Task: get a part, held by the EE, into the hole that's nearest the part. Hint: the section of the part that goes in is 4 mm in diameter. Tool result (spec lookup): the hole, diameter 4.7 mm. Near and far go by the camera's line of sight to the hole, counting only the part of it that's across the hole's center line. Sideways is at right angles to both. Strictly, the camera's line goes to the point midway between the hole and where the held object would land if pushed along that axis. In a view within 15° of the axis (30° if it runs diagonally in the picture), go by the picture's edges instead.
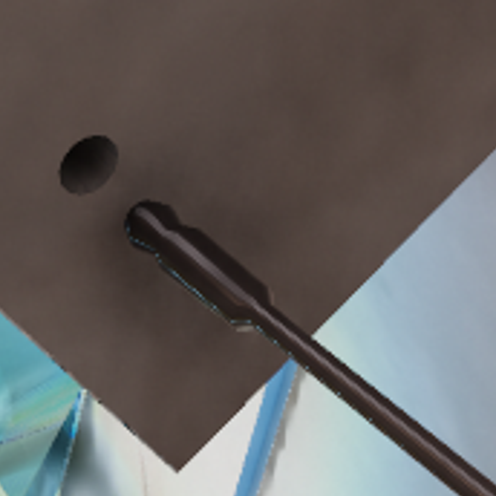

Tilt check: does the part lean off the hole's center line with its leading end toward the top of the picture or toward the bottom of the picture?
down
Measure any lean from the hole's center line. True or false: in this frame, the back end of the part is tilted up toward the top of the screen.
True
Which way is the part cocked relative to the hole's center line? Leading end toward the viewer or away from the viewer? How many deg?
toward, 2 degrees
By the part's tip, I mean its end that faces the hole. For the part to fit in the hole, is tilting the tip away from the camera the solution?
Yes
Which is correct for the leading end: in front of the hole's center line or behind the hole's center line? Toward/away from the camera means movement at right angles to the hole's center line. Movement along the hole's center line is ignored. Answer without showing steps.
behind
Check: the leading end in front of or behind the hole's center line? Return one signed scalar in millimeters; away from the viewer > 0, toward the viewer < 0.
6
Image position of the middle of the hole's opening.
[88, 165]
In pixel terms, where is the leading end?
[138, 215]
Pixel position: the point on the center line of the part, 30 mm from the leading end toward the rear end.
[414, 439]
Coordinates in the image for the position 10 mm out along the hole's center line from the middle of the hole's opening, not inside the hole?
[168, 234]
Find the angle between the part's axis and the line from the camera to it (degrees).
48 degrees
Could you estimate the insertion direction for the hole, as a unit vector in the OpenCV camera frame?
[-0.66, -0.47, 0.58]
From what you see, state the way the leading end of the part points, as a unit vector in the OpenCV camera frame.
[-0.69, -0.47, 0.55]
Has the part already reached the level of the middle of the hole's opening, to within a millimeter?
yes
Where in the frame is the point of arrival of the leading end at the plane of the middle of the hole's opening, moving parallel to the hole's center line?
[132, 211]
